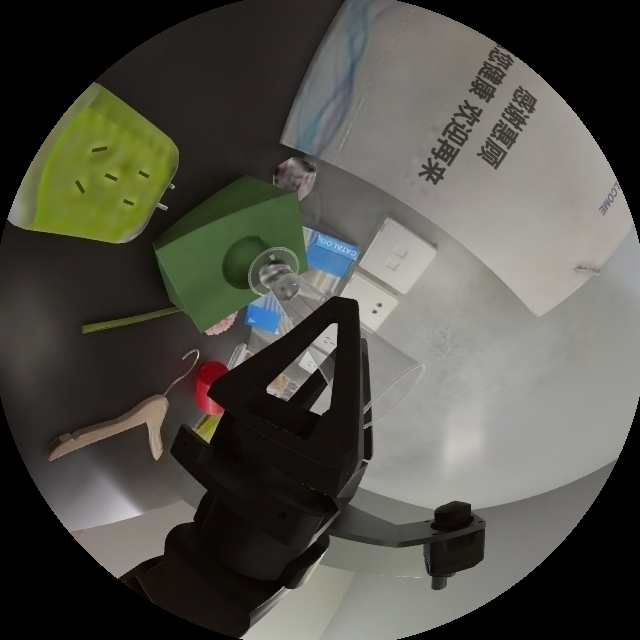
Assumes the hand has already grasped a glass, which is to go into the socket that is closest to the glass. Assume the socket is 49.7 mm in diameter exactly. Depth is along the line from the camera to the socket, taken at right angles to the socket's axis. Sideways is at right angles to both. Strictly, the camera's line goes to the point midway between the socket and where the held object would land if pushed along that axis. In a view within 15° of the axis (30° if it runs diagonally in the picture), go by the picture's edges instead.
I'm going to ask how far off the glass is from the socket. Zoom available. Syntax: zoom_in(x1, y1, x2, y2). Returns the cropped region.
zoom_in(140, 150, 480, 490)
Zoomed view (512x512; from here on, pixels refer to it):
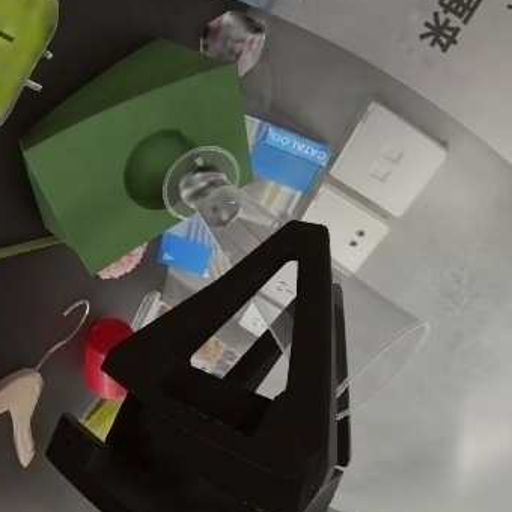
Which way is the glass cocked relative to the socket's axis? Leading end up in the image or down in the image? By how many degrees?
8° up
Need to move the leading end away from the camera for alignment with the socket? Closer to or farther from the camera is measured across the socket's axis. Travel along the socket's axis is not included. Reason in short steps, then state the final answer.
Leading end at [202, 184], socket at [164, 170]
Gap along the axis ≈ 17.9 mm
Pushed straight in, it lands at [186, 174]
Its miss has a component of 20.8 px away from the camera
Scale that way ≈ 1.38 px/mm
Offset = 20.8 / 1.38 = 15.1 mm
So: no
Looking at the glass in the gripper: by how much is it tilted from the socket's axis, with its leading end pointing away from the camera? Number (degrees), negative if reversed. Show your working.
If it were straight, the glass would be seen about 39° from end-on
It's seen about 35° from end-on
Its back end leans 39 - 35 = 4° towards the camera, so its leading end points away from the camera
So: 4
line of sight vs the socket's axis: 32°
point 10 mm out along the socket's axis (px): [171, 176]
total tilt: 9°
